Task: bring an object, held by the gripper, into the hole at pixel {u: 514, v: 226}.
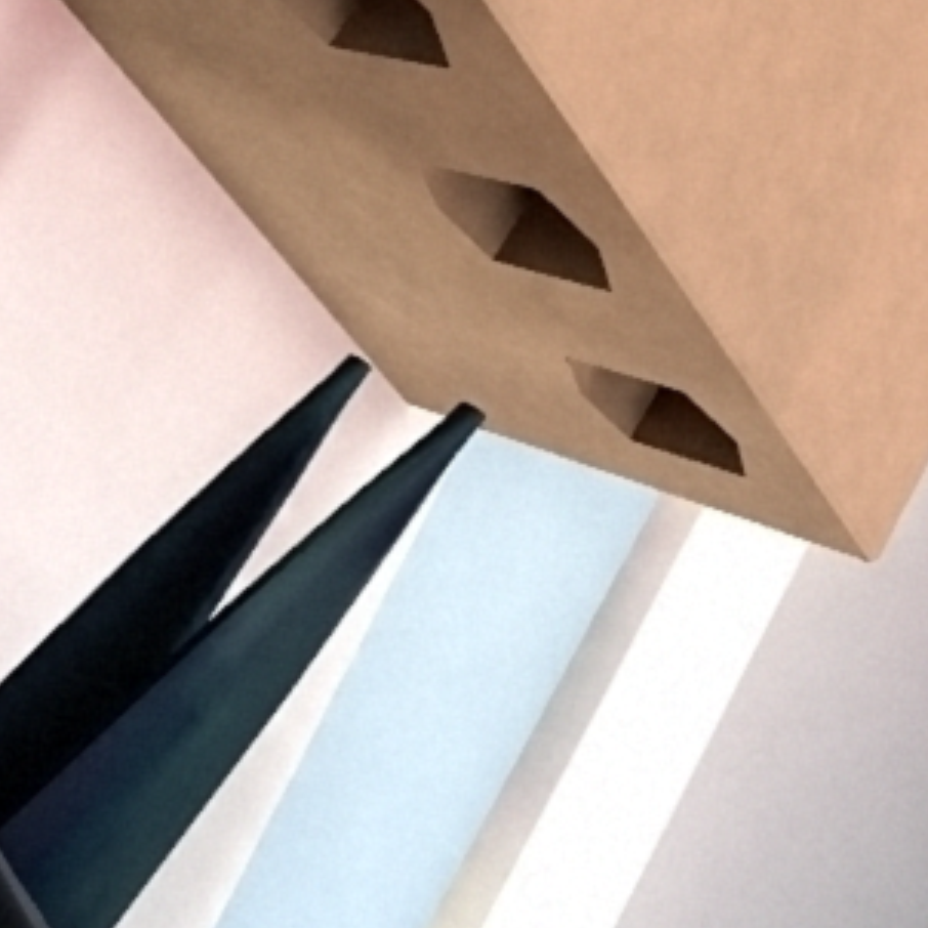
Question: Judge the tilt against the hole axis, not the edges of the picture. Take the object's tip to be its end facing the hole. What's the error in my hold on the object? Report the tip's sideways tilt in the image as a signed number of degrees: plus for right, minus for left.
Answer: 8°
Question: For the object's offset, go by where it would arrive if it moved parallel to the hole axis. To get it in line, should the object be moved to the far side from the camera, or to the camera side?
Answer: To the far side from the camera, 9.1 mm.
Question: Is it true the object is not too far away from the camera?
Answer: Yes
